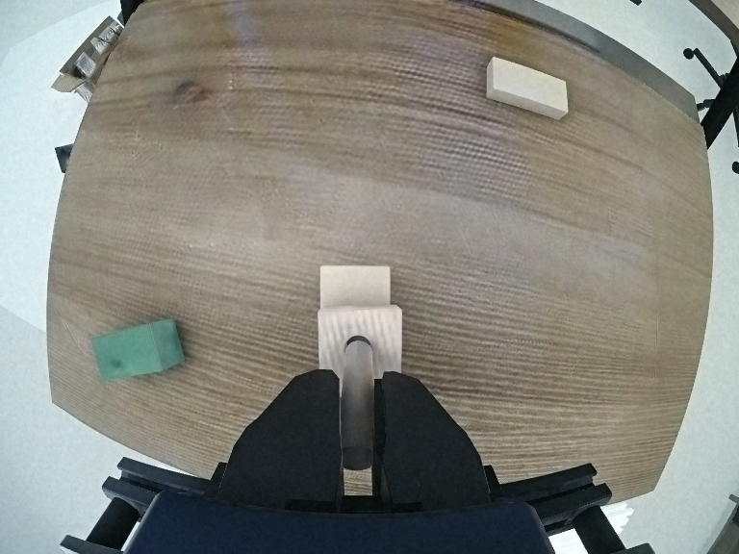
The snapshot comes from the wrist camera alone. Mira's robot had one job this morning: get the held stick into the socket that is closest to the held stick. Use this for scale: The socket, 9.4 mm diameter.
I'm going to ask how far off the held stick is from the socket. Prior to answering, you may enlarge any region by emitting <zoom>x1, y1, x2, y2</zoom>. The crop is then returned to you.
<zoom>300, 330, 410, 440</zoom>
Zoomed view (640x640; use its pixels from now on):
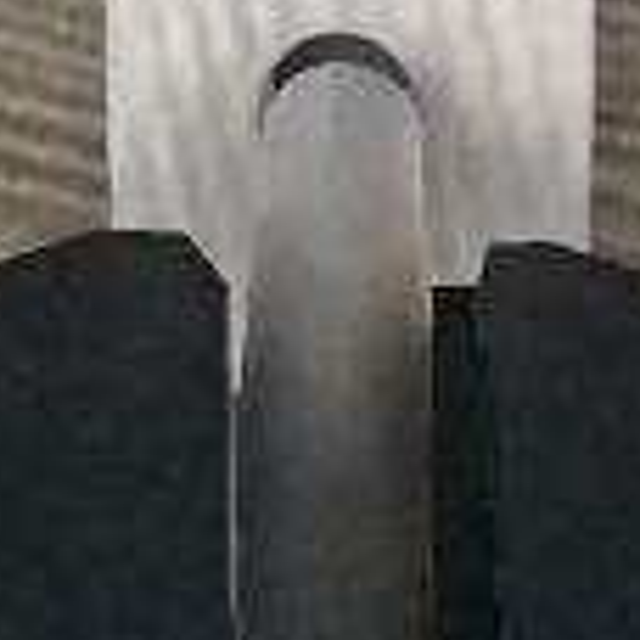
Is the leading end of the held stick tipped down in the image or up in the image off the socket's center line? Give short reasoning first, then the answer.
Leading end at (341, 127)
30 mm back along its center line: (333, 462)
If it were straight, that would be at (328, 282)
The difference has a component of 191.9 px down in the image
At about 20.51 px/mm, that's 191.9 / 20.51 = 9.4 mm
Its rear end leans asin(9.4 / 30) = 18° that way, so its leading end points up in the image
Answer: up
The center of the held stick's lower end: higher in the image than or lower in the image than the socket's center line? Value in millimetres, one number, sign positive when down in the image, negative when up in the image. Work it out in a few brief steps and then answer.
Leading end at (341, 127), socket at (338, 110)
Gap along the axis ≈ 5.4 mm
Pushed straight in, it lands at (343, 107)
Its miss has a component of 3.1 px up in the image
Scale that way ≈ 15.61 px/mm
Offset = 3.1 / 15.61 = 0.2 mm
Answer: -0.2
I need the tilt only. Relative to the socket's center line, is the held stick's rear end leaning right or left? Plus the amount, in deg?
0°
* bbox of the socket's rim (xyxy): [260, 34, 416, 184]
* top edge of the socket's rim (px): (338, 34)
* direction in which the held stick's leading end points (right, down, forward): [-0.01, -0.31, 0.95]
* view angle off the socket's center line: 13°
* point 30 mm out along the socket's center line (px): (324, 251)
